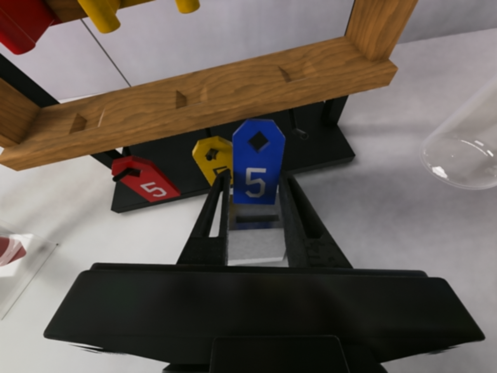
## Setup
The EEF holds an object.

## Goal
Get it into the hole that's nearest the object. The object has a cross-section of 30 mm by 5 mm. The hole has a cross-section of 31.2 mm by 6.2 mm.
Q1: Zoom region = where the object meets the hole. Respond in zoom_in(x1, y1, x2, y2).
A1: zoom_in(170, 80, 340, 250)
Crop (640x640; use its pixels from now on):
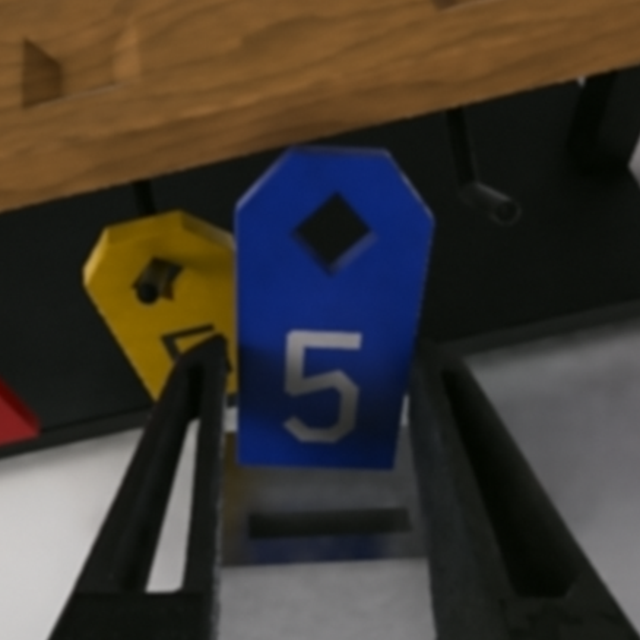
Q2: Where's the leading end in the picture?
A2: (315, 460)
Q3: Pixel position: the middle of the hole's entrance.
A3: (329, 522)
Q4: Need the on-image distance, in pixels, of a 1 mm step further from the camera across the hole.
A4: 4.1
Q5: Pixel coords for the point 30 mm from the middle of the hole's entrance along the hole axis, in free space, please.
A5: (339, 402)
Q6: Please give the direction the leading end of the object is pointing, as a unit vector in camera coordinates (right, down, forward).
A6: [-0.04, 0.83, 0.56]
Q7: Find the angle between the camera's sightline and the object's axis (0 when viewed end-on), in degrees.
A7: 51°
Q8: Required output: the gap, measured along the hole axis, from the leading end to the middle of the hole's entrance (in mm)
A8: 7.5 mm
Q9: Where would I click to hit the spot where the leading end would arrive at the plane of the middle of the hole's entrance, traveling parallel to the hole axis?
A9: (313, 487)
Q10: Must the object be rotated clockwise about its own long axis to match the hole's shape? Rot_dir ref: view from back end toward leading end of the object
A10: No
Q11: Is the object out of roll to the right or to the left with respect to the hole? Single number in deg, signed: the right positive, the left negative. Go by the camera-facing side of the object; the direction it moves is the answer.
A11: -5
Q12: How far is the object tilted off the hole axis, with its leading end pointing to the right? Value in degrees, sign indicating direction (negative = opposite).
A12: -1
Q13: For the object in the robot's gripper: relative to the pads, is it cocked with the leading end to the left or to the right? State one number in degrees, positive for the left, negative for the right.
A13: 0
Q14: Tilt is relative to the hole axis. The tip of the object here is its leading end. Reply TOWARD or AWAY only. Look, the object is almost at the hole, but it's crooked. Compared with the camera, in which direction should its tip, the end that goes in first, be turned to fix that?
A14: AWAY
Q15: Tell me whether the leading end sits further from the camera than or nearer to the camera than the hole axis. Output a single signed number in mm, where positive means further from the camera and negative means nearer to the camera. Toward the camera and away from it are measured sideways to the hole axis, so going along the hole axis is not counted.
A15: 8.9
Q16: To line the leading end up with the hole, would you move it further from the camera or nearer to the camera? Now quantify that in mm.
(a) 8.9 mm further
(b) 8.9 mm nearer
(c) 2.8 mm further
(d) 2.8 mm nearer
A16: b
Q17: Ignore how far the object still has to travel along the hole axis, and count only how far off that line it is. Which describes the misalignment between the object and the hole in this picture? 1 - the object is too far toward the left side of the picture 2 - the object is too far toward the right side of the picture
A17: 1
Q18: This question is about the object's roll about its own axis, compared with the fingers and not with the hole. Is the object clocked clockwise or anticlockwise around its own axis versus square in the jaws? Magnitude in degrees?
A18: Clockwise, 1°
